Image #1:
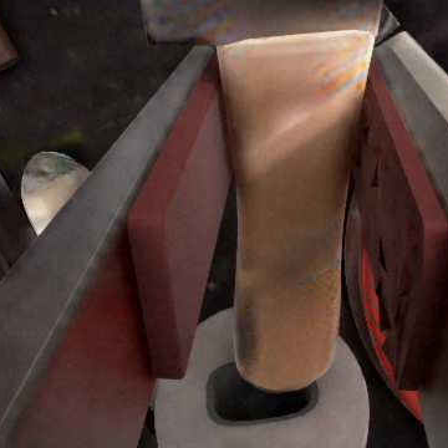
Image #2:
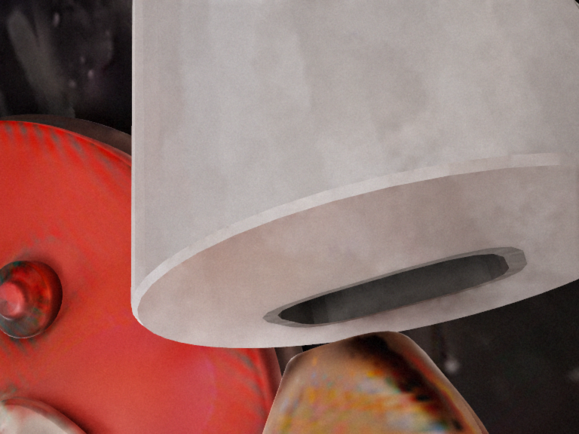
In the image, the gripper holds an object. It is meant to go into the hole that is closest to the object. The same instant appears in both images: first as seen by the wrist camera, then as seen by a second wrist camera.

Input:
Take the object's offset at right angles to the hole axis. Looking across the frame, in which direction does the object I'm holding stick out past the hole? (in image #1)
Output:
To the right.
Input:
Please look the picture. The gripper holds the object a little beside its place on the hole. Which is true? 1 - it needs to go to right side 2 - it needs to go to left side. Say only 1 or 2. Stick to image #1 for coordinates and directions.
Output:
2
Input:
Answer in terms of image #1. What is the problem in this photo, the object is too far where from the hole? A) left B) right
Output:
B
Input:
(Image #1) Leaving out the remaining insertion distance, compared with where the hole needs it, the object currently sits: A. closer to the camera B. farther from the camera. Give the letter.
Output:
B
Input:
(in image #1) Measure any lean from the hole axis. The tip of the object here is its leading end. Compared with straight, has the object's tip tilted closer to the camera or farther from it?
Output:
Farther from the camera.
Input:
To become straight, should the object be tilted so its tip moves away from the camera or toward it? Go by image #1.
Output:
It should be tilted so its tip moves toward the camera.
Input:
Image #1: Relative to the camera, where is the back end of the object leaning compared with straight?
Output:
Toward the camera
